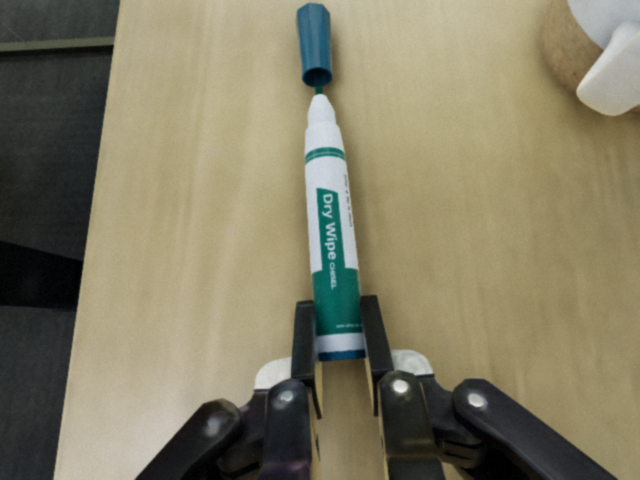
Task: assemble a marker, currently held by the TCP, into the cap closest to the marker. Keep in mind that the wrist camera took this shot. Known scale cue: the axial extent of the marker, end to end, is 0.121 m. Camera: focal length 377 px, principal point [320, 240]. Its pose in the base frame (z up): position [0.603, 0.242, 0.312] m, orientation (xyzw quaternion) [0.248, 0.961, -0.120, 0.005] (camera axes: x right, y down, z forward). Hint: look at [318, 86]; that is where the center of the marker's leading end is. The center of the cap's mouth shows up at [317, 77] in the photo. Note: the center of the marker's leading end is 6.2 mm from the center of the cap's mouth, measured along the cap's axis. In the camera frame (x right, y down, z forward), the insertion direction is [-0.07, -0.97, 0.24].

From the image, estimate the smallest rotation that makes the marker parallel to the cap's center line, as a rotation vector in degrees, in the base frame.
[-3, 1, -1]
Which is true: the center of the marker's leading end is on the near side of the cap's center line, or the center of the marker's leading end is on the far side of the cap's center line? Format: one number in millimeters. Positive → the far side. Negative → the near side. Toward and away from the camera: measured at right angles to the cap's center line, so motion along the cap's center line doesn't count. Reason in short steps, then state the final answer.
Leading end at [318, 86], cap at [317, 77]
Gap along the axis ≈ 6.2 mm
Pushed straight in, it lands at [317, 74]
Its miss has a component of 3.0 px to the near side
Scale that way ≈ 1.42 px/mm
Offset = 3.0 / 1.42 = 2.1 mm
So: -2.1
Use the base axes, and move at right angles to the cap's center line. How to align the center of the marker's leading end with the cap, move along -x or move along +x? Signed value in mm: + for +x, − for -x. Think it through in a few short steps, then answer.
Move right ≈ -0.4 mm, along [-0.91, 0.42, -0.03]
Move to the far side ≈ 2.1 mm, along [0.03, 0.00, -1.00]
x: -0.4 × -0.91 + 2.1 × 0.03 = 0.4 mm
So: 0.4
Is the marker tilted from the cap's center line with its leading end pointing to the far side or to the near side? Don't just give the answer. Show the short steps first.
Leading end at [318, 86]
50 mm back along its center line: [327, 184]
If it were straight, that would be at [326, 187]
The difference has a component of 2.5 px to the near side
At about 0.89 px/mm, that's 2.5 / 0.89 = 2.8 mm
Its tail end leans asin(2.8 / 50) = 3° that way, so its leading end points to the far side
So: far side
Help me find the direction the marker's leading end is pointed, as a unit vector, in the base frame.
[-0.41, -0.91, -0.07]
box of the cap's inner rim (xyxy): [303, 68, 330, 86]
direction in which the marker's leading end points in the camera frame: [-0.07, -0.95, 0.30]
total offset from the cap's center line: 2.2 mm
